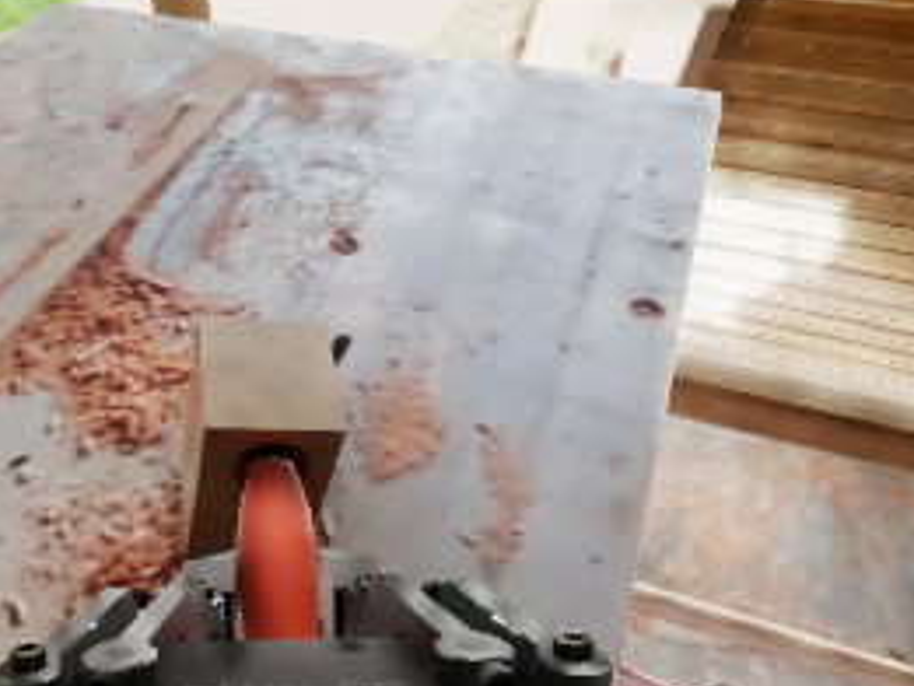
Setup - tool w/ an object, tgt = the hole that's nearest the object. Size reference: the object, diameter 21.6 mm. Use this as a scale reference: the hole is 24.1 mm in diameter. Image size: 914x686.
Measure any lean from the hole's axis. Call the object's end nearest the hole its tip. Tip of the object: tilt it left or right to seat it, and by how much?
Left by 4°

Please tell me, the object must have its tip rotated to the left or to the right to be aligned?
To the left.

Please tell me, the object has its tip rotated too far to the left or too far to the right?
Too far to the right.

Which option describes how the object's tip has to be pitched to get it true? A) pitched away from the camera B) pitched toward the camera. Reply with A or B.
A

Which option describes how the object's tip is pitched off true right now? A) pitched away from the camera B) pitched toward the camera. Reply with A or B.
B

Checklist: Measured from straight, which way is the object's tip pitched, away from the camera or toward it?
The tip is pitched 5° toward the camera.
